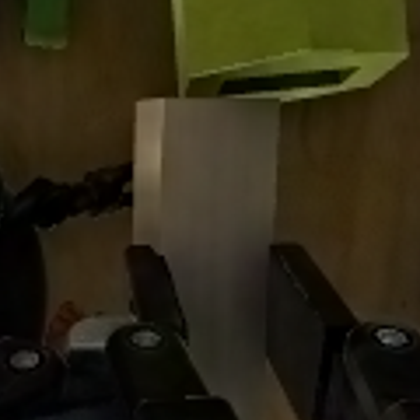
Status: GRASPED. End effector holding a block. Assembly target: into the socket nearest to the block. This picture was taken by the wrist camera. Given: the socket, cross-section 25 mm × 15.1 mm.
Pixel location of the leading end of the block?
(205, 99)
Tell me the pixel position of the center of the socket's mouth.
(284, 82)
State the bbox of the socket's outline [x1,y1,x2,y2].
[215, 66, 361, 96]
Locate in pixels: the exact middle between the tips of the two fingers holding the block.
(208, 286)
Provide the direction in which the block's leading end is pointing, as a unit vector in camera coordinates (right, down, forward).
[0.00, -0.99, -0.16]
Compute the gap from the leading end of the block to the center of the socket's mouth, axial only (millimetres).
3 mm
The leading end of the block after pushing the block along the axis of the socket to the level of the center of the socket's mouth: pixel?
(205, 86)
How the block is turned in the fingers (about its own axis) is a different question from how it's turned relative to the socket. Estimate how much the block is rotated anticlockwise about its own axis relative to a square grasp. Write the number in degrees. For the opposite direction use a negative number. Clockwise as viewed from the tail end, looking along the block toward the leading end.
-15
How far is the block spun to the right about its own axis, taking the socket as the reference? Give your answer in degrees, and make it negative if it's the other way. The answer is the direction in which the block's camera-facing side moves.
20
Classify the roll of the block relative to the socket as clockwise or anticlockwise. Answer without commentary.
clockwise
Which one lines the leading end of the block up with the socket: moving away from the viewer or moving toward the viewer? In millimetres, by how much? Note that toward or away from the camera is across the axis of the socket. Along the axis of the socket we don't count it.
Hard to tell from this view: somewhere between 3 mm toward and 11 mm away. A closer look or another angle would help.
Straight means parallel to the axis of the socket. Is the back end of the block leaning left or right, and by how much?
Left, 6°
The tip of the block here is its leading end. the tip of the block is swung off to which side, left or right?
right
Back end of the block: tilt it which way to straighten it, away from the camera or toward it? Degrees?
Toward the camera, 9°
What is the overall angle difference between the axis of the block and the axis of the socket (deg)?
11°
